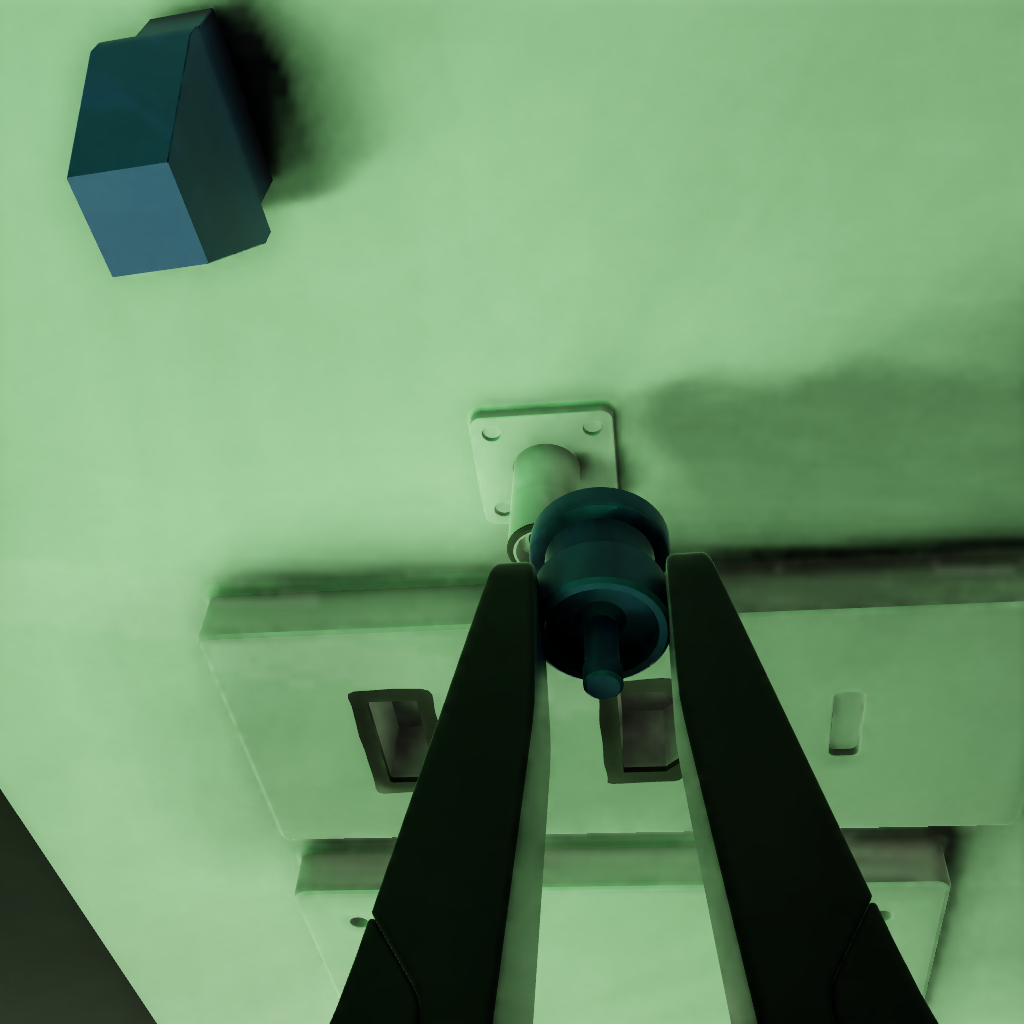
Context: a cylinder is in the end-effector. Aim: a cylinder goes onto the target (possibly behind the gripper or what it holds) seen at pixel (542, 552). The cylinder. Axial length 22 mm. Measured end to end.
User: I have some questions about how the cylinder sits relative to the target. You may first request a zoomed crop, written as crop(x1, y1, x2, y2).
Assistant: crop(360, 360, 830, 830)
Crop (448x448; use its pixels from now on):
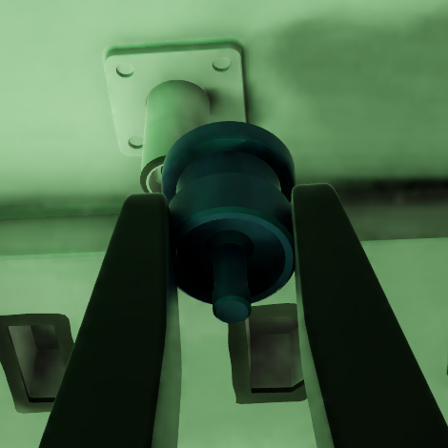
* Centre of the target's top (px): (174, 183)
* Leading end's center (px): (228, 171)
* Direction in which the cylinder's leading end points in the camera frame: [0.05, -0.59, 0.81]

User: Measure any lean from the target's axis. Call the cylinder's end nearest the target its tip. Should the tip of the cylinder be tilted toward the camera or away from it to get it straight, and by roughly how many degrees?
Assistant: Toward the camera, 6°

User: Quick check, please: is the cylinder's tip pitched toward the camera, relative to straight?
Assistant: No
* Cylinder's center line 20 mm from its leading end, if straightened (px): (228, 309)

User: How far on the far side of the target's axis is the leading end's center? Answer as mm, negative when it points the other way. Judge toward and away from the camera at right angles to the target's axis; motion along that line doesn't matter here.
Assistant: -8.9

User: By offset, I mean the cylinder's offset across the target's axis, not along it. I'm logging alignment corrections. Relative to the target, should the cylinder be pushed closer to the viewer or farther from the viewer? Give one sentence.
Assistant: It should be pushed farther from the viewer.
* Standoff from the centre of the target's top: 7.2 mm
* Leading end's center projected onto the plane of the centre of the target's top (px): (228, 129)
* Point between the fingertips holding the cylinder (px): (217, 205)
